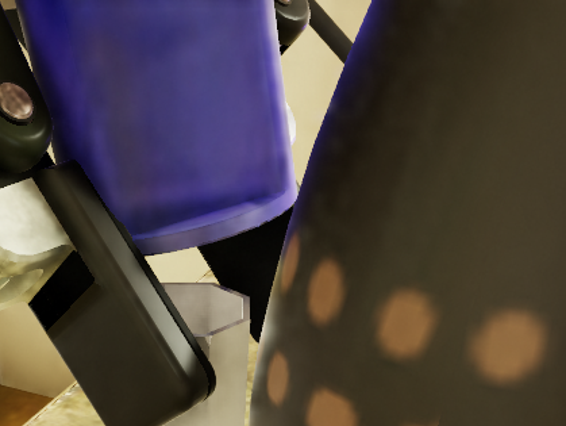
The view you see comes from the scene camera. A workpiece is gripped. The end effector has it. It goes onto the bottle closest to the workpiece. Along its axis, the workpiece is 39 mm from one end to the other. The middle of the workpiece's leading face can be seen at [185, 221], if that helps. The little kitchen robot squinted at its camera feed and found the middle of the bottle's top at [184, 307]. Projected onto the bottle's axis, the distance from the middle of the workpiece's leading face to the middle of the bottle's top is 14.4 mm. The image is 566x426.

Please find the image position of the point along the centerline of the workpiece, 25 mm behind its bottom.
[149, 34]

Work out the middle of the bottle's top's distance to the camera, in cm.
13.0 cm

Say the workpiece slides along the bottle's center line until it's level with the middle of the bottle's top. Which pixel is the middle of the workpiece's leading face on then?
[185, 308]

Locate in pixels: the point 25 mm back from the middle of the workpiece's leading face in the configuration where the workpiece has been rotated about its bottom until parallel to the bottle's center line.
[184, 30]

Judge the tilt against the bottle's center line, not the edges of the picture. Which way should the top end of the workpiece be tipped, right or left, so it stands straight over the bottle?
It should be tipped right.

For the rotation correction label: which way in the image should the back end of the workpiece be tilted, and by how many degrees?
Right, 11°

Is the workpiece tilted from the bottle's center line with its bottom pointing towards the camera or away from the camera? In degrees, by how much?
towards, 5 degrees

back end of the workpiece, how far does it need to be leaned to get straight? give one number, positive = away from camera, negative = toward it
-5°

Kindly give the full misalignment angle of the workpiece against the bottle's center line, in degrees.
12 degrees
